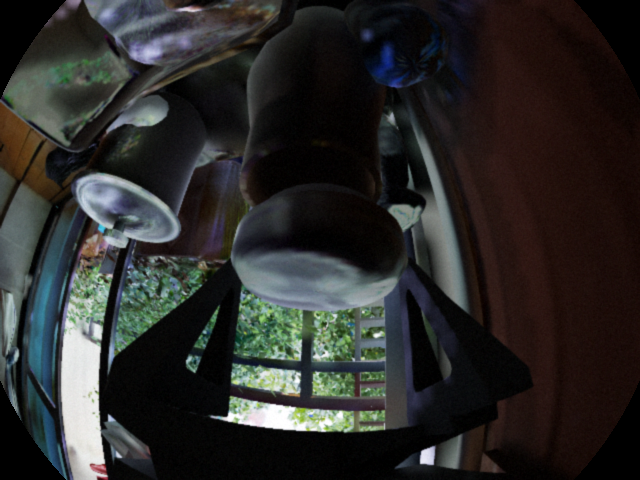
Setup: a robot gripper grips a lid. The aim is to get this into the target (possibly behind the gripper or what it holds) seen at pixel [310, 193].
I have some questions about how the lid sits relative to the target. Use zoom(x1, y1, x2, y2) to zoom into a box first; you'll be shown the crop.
zoom(220, 70, 460, 310)
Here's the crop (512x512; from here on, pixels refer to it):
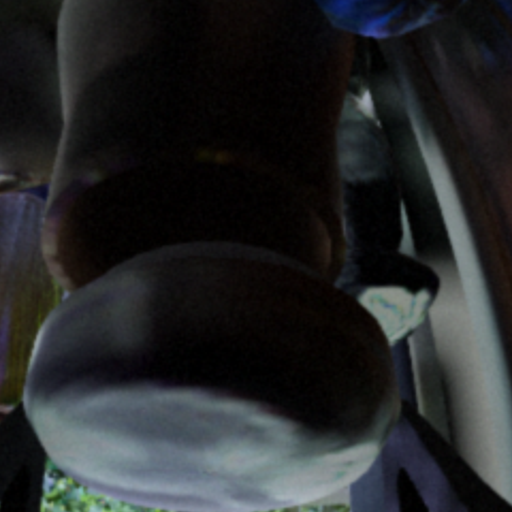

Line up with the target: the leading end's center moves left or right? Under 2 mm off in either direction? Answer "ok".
Left

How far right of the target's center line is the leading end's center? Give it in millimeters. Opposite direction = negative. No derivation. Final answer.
+5.9

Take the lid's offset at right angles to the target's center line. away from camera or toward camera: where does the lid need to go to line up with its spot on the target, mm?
toward camera, 1.8 mm

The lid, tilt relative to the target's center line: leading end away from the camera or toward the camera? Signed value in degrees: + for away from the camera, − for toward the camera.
+9

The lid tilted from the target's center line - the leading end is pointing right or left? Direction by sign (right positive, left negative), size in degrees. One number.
0
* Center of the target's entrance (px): (192,263)
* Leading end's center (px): (213,342)
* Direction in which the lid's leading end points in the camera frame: [0.02, -0.83, 0.56]
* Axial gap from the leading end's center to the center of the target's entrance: 22.2 mm
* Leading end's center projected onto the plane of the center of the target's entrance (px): (214,268)
